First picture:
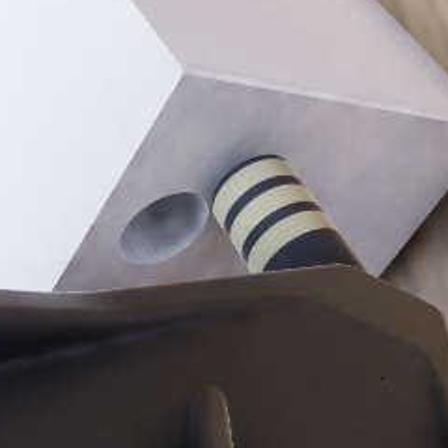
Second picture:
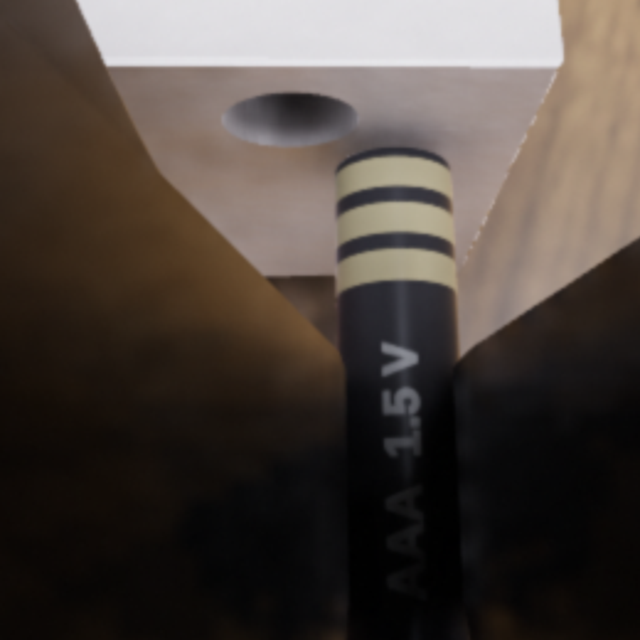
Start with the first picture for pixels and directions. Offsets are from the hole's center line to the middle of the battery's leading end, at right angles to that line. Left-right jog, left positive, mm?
10.6 mm

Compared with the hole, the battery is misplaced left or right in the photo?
Right

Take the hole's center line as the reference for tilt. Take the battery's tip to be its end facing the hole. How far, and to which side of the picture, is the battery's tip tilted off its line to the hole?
1.6° to the right

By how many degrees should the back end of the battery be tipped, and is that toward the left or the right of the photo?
1.6°, toward the right.
